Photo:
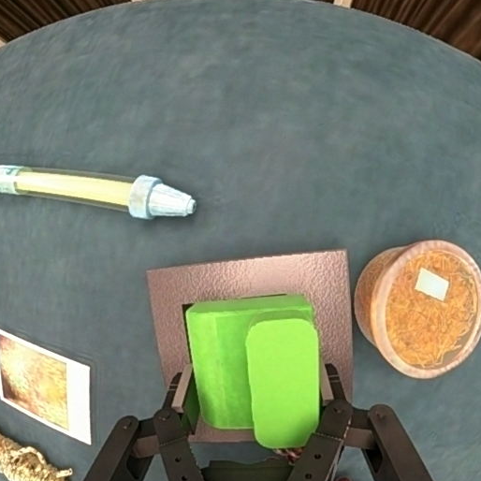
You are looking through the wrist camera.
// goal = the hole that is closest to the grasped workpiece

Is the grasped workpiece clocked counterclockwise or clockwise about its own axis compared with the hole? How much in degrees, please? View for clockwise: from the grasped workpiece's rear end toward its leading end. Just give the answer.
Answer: Clockwise, 1°
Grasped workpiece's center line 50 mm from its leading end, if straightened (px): (248, 383)
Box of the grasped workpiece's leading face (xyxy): [196, 293, 307, 398]
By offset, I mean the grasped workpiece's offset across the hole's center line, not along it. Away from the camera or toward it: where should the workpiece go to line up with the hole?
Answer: Away from it
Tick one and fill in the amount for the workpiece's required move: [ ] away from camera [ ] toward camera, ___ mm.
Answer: Away from camera, 4.5 mm
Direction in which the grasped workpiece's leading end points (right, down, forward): [0.06, -0.19, 0.98]
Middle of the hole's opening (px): (239, 350)
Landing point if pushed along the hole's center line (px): (254, 347)
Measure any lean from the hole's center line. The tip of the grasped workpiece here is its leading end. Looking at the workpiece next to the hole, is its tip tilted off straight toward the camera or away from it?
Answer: Its tip is tilted off toward the camera.
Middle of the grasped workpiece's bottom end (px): (253, 349)
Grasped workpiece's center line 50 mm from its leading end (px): (248, 386)
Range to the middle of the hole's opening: 18.1 cm
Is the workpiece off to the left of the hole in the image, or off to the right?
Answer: It's off to the right.
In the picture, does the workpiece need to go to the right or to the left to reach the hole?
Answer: It needs to go to the left.
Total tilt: 2°
